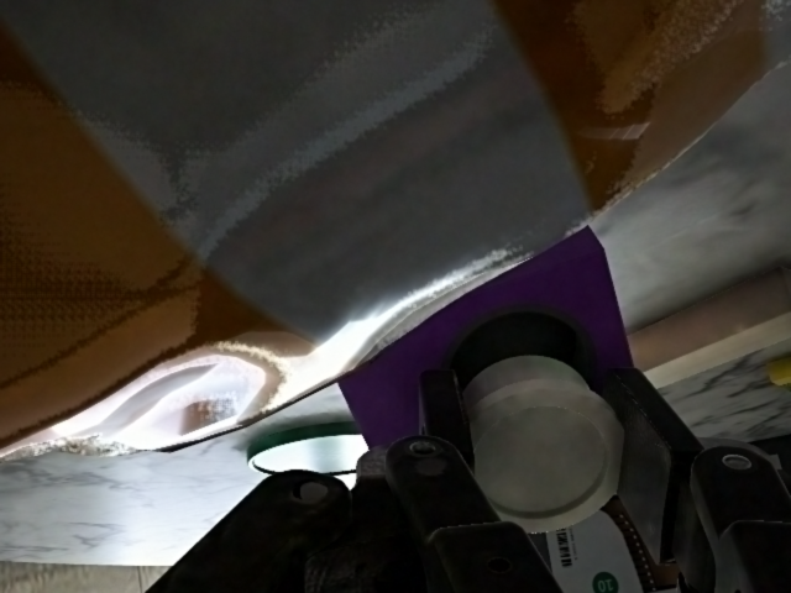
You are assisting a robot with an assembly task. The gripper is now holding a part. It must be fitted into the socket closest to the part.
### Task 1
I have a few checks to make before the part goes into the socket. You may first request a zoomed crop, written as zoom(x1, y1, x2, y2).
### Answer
zoom(400, 250, 660, 510)
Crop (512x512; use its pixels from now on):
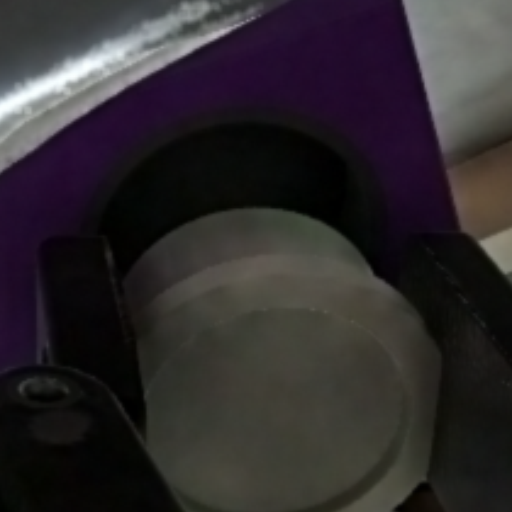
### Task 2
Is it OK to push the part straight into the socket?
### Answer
No. Swing the part's tail end 2° farther from the camera, pivoting on its leading end. Shift the part 1.7 mm right and 5.2 mm closer to the camera. Then push it straight in.
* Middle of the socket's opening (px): [233, 242]
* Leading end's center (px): [244, 324]
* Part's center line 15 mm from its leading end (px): [271, 410]
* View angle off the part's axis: 36°
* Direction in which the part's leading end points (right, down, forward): [-0.03, -0.44, 0.90]
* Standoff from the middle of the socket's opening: 7.5 mm
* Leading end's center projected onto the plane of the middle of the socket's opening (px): [231, 283]
